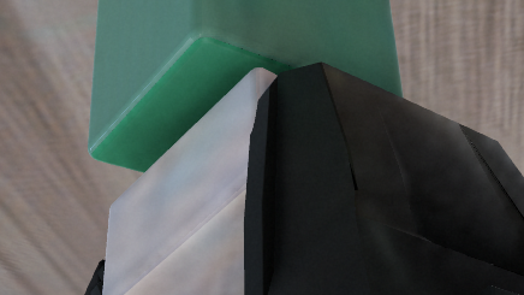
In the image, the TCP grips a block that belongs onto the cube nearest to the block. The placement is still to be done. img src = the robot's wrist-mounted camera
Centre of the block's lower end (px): (280, 185)
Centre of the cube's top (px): (245, 134)
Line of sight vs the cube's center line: 57°

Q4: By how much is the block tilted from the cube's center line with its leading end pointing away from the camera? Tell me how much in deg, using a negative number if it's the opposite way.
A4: 11

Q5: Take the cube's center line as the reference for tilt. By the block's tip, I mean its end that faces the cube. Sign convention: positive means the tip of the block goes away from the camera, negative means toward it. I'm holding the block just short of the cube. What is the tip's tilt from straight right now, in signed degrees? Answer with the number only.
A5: 11

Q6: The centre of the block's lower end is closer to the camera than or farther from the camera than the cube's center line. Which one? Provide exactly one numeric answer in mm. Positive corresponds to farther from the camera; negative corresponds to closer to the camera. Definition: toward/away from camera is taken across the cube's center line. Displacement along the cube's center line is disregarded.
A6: 2.4

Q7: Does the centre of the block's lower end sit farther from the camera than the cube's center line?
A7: Yes

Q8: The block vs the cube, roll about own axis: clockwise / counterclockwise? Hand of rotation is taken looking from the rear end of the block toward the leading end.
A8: Clockwise

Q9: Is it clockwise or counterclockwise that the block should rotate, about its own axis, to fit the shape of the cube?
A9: Counterclockwise

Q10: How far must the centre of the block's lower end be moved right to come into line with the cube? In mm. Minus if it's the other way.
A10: -4.0
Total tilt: 11°
